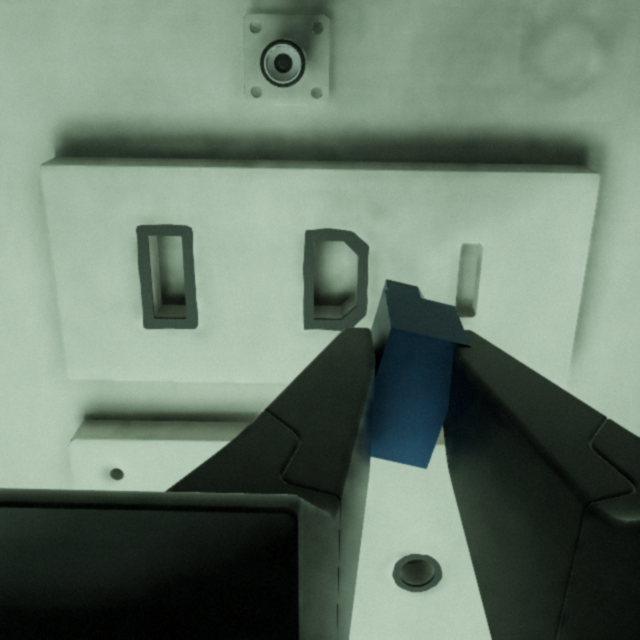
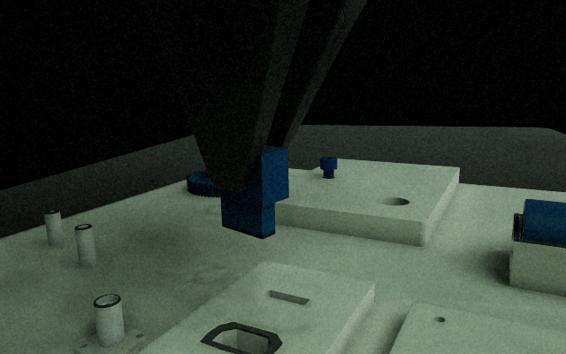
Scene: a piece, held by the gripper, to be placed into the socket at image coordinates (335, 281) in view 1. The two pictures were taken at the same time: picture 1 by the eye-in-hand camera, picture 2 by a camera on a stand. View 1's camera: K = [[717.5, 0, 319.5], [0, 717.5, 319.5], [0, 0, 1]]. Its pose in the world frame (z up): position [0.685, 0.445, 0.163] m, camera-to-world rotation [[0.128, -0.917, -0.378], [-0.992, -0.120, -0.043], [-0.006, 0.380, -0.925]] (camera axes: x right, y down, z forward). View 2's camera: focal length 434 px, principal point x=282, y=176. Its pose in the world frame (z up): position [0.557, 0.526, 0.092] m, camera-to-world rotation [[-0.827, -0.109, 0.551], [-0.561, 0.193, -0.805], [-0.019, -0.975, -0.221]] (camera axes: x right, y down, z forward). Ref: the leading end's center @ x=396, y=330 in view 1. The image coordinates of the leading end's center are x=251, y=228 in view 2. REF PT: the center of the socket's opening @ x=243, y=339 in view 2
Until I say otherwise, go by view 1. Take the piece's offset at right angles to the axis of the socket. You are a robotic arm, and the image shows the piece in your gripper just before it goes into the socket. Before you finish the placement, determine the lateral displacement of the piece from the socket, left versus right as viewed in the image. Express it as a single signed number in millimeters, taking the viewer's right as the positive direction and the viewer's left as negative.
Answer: +10.5 mm
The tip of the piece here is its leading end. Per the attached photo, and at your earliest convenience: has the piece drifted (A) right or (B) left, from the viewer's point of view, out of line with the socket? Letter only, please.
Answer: A
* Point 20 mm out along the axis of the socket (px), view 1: x=337, y=315
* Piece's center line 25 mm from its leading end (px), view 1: x=409, y=399
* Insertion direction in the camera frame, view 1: [0.01, -0.38, 0.93]
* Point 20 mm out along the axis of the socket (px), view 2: x=240, y=278
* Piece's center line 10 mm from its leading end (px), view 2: x=250, y=197
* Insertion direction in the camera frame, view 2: [0.02, 0.98, 0.22]
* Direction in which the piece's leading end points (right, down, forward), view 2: [0.02, 0.97, 0.24]
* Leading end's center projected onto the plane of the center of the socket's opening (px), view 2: x=255, y=321
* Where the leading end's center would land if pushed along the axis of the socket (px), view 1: x=383, y=272
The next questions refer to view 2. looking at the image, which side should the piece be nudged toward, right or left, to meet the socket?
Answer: left
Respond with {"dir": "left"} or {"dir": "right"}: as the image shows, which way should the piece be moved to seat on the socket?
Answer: {"dir": "left"}
